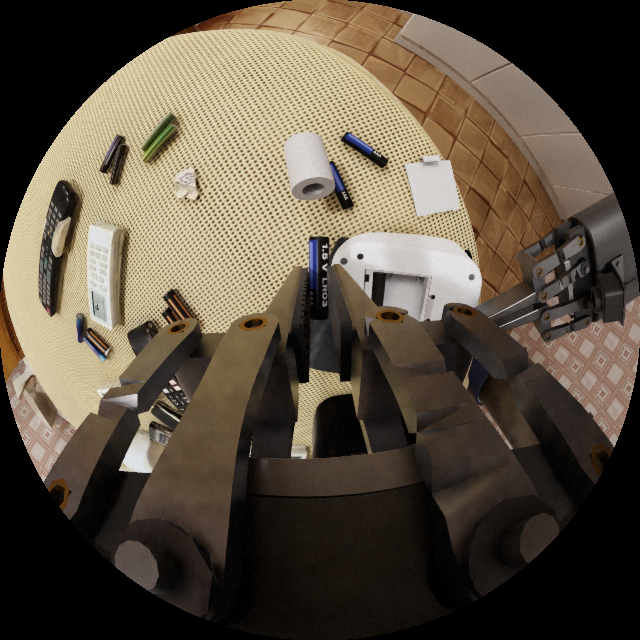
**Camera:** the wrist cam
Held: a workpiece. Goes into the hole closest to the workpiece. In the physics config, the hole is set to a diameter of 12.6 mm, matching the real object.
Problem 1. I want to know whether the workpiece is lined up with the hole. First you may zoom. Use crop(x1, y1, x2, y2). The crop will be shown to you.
crop(210, 110, 400, 300)
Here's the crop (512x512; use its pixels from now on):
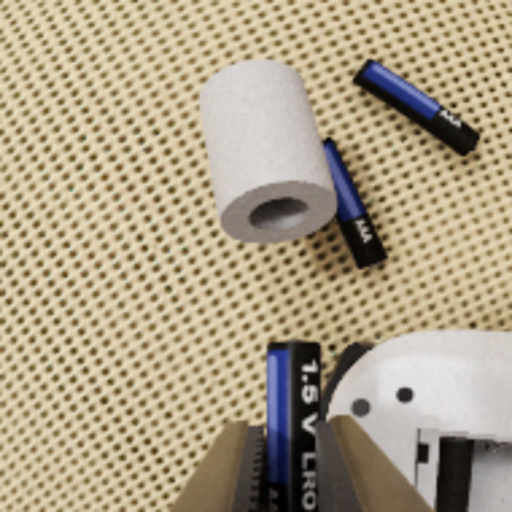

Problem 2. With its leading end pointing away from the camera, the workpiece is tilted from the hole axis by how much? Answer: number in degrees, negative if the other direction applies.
-13

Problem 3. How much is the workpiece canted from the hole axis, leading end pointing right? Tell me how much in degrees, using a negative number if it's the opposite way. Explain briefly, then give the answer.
Leading end at (293, 341)
30 mm back along its center line: (293, 495)
If it were straight, that would be at (323, 493)
The difference has a component of 30.6 px left
At about 5.28 px/mm, that's 30.6 / 5.28 = 5.8 mm
Its tail end leans asin(5.8 / 30) = 11° that way, so its leading end points right
Final answer: 11

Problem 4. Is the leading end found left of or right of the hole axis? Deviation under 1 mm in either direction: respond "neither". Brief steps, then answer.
Leading end at (293, 341), hole at (279, 214)
Gap along the axis ≈ 29.5 mm
Pushed straight in, it lands at (268, 215)
Its miss has a component of 11.0 px left
Scale that way ≈ 4.87 px/mm
Offset = 11.0 / 4.87 = 2.3 mm
Final answer: left
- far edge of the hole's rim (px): (282, 229)
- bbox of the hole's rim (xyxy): [248, 197, 309, 230]
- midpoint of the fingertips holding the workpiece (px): (292, 475)
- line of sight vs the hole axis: 58°
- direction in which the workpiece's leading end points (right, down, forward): [0.00, -0.97, -0.26]
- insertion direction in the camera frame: [-0.18, -0.98, -0.02]
